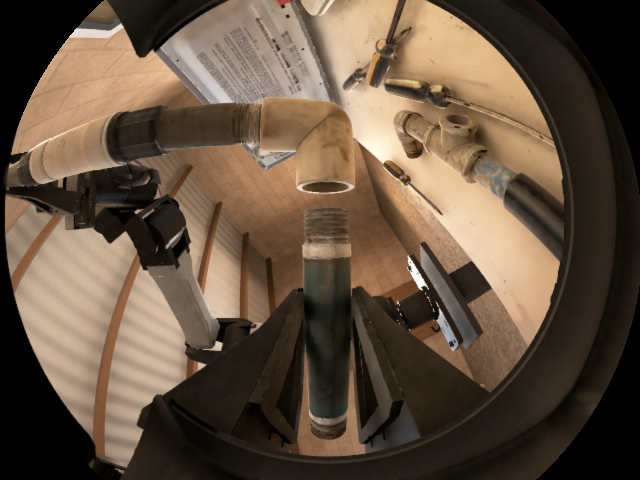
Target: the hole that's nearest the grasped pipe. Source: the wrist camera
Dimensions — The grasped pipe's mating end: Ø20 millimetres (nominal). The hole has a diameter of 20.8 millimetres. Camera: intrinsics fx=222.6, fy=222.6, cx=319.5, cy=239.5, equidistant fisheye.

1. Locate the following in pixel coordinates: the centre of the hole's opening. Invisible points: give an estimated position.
[325, 187]
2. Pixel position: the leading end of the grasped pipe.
[326, 211]
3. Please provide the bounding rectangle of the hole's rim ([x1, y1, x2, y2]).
[302, 182, 348, 192]
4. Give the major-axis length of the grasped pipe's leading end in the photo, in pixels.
45 px
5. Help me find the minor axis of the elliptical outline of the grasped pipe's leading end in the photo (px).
6 px
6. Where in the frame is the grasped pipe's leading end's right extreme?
[348, 210]
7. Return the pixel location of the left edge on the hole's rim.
[302, 188]
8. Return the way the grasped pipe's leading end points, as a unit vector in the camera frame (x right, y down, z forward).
[-0.02, -1.00, 0.01]
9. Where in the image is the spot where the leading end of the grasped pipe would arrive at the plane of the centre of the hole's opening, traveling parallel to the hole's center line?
[325, 186]
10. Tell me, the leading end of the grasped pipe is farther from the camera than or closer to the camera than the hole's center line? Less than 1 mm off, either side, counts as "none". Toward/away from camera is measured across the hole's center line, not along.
closer
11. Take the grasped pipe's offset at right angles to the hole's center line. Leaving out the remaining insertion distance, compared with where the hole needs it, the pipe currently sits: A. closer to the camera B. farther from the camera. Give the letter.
A
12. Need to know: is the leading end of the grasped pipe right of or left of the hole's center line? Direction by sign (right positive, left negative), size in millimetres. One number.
0.1
